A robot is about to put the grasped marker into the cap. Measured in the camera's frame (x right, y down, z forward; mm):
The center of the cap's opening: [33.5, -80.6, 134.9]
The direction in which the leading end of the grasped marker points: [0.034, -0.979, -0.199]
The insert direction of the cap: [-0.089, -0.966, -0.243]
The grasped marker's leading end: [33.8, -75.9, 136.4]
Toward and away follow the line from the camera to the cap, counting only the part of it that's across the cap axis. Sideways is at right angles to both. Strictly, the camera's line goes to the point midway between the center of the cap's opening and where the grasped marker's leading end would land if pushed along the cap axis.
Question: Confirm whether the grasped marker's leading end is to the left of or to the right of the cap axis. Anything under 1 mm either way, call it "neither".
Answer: neither

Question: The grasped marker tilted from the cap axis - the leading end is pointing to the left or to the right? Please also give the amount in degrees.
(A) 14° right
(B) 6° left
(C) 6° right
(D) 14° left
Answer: C

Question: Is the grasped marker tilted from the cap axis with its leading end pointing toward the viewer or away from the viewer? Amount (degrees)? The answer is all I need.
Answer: 4° away

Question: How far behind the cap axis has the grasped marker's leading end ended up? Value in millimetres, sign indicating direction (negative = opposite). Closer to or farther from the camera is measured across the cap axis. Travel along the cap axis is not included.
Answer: 0.2
